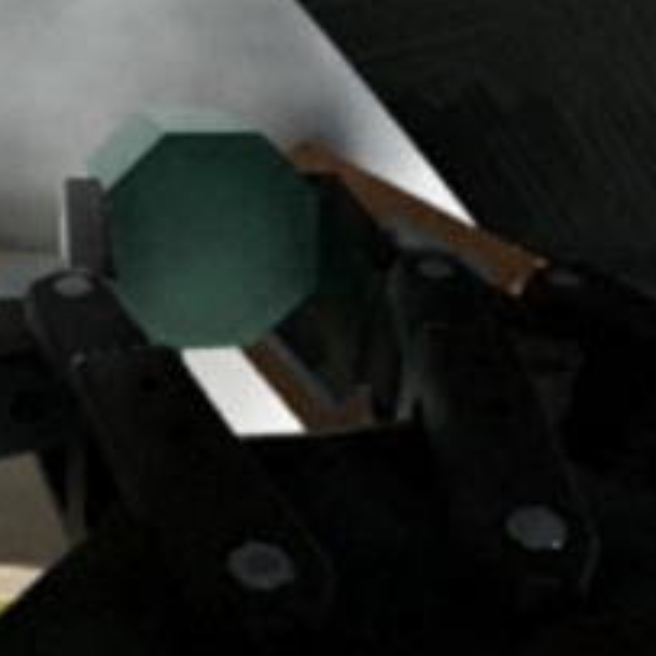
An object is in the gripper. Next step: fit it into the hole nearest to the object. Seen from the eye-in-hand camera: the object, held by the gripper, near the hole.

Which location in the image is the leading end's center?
(260, 283)
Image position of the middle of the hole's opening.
(368, 306)
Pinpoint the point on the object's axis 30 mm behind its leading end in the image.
(152, 174)
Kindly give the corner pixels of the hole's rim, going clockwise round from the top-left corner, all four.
(268, 329), (391, 222), (482, 276), (339, 405)
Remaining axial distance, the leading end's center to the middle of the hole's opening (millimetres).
29.8 mm
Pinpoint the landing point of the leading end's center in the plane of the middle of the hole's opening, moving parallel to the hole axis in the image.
(339, 382)
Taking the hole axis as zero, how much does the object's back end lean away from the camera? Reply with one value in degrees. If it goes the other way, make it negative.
7
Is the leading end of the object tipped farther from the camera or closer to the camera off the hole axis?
Closer
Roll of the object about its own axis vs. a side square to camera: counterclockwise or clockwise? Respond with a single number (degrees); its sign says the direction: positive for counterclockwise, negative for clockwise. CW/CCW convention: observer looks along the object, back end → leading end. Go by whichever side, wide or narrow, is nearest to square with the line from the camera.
-2
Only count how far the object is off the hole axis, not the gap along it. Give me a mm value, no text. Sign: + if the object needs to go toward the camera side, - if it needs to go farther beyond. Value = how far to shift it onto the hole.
-16.1
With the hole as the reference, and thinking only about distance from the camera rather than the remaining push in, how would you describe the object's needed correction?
Further from the camera
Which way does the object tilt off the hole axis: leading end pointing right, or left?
Right
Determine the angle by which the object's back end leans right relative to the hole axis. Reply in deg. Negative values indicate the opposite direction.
-6
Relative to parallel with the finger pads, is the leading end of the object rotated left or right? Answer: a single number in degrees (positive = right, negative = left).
44
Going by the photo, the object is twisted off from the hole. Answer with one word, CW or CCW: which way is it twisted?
CW
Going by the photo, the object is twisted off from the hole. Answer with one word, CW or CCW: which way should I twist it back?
CCW
